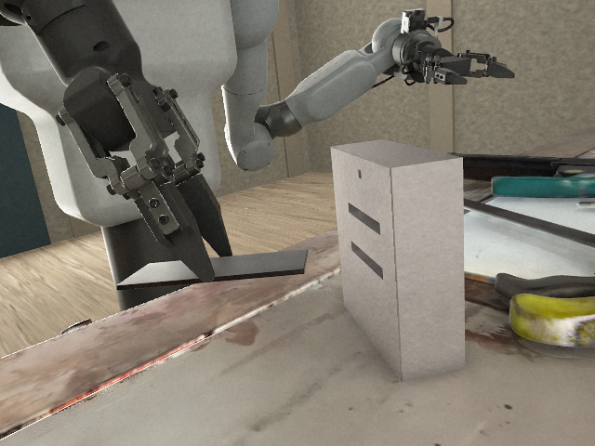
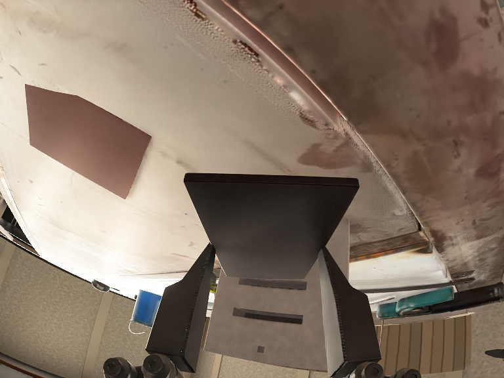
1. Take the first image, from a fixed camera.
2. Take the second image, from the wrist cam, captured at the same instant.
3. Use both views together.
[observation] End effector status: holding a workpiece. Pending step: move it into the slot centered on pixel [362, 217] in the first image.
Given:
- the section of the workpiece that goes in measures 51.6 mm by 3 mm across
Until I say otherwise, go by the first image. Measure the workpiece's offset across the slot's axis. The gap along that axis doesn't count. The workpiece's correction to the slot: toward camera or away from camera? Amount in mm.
Toward camera, 11.8 mm.

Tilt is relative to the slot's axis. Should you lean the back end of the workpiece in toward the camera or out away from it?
toward

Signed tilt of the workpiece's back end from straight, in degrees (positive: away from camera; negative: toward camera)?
+14.6°

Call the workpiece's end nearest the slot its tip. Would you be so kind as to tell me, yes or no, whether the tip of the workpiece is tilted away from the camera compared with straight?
No

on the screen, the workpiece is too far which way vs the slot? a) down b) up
a

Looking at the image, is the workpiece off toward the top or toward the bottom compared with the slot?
It's off toward the bottom of the image.

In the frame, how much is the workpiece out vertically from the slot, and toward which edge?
20.1 mm, toward the bottom edge

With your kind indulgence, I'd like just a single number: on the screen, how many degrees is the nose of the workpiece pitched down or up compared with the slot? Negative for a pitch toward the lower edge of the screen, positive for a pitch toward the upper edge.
-4.5°

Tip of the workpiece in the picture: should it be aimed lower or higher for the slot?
higher

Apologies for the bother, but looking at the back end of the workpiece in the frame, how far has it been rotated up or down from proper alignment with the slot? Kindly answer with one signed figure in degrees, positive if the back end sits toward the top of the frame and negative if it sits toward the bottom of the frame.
+4.5°
